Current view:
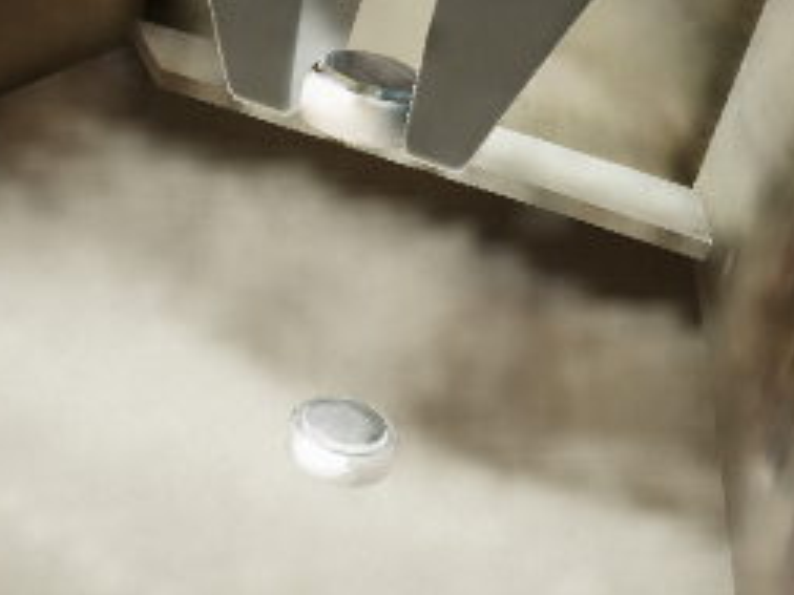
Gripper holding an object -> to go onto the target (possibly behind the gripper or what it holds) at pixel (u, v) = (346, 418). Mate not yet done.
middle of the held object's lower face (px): [362, 119]
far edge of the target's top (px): [351, 389]
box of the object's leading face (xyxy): [294, 91, 428, 150]
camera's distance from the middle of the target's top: 8.1 cm
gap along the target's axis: 25 mm
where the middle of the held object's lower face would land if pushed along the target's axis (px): [290, 443]
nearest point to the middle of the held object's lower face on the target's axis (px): [423, 113]
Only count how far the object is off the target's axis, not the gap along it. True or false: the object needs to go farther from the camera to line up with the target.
True
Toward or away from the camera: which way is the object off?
Toward the camera
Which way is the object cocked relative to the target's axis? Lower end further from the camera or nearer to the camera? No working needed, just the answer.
further
